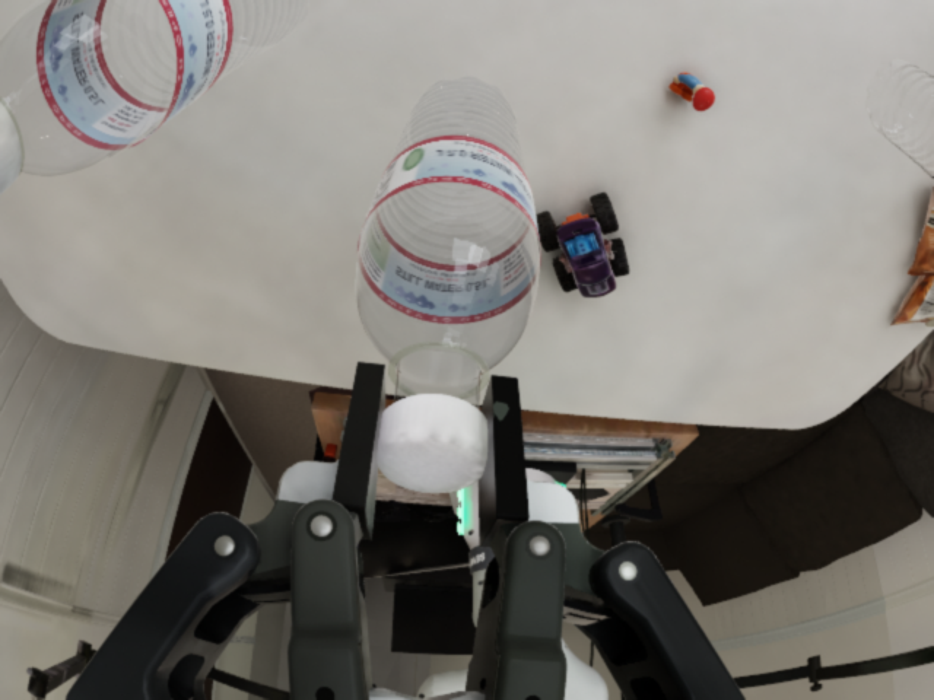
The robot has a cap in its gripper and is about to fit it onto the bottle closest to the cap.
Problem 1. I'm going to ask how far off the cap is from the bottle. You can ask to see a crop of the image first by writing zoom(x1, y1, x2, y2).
zoom(350, 350, 520, 520)
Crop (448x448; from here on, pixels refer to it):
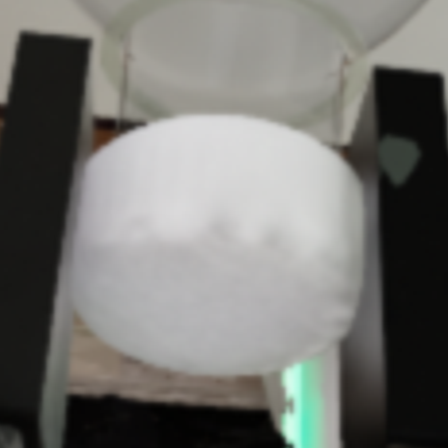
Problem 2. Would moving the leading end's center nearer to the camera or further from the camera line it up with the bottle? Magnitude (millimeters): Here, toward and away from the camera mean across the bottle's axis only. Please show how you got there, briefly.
Leading end at (220, 209), bottle at (227, 150)
Gap along the axis ≈ 5.8 mm
Pushed straight on, it lands at (224, 158)
Its miss has a component of 7.9 px further from the camera
Scale that way ≈ 5.1 px/mm
Offset = 7.9 / 5.1 = 1.5 mm
=> 1.5 mm nearer
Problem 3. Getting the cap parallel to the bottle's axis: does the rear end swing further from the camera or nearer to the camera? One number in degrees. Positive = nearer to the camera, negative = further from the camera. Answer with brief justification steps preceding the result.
Leading end at (220, 209)
10 mm back along its center line: (216, 294)
If it were straight, that would be at (214, 303)
The difference has a component of 7.3 px nearer to the camera
At about 4.25 px/mm, that's 7.3 / 4.25 = 1.7 mm
Its rear end leans asin(1.7 / 10) = 10° that way, so its leading end points further from the camera
=> -10
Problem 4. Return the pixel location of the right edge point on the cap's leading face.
(366, 216)
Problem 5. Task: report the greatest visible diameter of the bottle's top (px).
228
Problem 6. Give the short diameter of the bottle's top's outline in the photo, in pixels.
116
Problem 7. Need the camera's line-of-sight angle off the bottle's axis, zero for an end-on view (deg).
59
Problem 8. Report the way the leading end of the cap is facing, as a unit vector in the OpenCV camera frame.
[-0.01, -0.67, 0.75]
